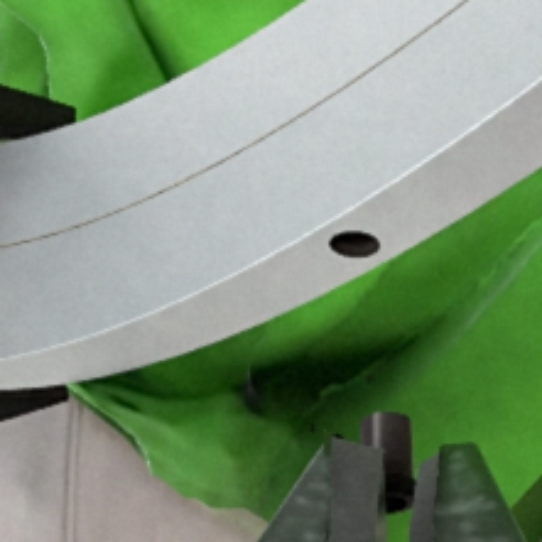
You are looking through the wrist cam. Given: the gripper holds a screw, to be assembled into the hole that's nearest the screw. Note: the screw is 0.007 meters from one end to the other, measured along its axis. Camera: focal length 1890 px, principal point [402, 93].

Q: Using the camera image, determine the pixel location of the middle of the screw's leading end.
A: [386, 423]
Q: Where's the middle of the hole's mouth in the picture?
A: [354, 244]
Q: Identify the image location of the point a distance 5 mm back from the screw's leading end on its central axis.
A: [388, 480]
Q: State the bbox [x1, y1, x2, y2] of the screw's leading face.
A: [360, 411, 411, 434]
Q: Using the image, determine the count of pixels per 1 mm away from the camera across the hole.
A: 6.1
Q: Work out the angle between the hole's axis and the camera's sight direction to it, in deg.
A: 58
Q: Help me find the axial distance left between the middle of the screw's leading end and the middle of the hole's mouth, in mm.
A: 16.0
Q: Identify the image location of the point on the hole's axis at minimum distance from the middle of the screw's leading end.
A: [343, 413]
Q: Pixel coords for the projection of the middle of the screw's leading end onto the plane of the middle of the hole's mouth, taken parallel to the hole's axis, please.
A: [394, 255]
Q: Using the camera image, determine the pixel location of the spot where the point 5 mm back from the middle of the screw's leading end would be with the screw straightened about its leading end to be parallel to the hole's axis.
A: [383, 480]
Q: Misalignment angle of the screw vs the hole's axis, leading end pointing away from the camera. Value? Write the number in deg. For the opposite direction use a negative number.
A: 0
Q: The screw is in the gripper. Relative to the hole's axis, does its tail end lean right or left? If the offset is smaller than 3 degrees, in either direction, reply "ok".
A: right
